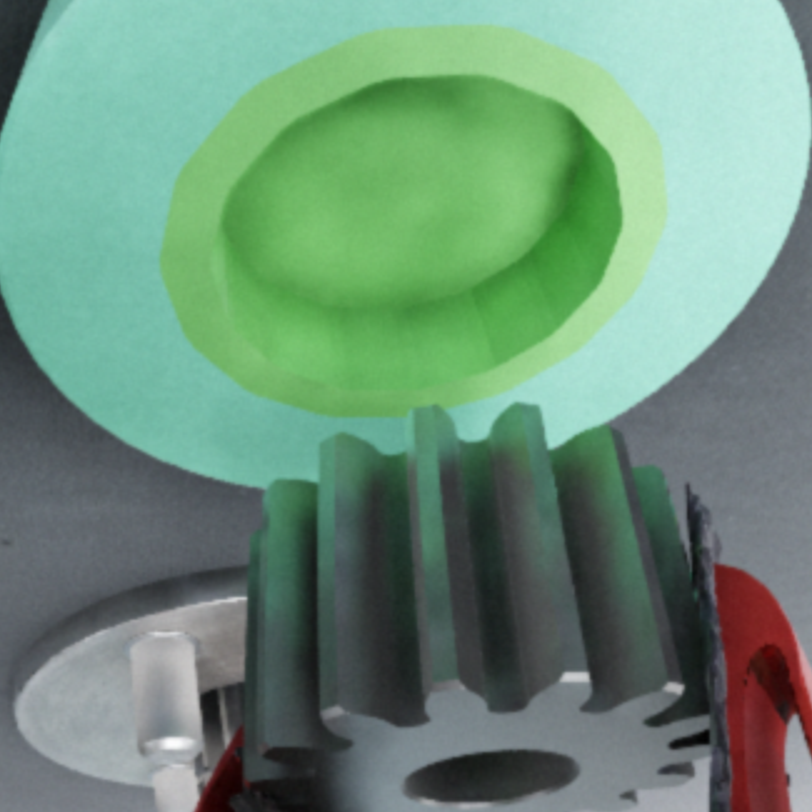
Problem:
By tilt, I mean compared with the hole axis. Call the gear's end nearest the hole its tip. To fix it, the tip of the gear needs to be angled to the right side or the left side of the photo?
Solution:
It needs to be angled to the left side.
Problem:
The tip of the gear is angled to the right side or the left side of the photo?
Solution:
It is angled to the right side.
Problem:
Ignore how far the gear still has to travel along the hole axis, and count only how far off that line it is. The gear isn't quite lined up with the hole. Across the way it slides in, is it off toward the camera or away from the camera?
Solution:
away
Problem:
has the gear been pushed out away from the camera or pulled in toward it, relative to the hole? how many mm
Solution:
pushed out away from the camera, 11.3 mm
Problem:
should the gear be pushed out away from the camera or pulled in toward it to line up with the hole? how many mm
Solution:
pulled in toward the camera, 11.3 mm
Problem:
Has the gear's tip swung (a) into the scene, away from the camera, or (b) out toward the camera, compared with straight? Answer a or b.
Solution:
a
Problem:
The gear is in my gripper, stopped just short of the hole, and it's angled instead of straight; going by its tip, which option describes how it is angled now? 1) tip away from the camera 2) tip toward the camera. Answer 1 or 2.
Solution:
1
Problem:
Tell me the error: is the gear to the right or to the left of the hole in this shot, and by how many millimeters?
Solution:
To the left, 3.4 millimeters
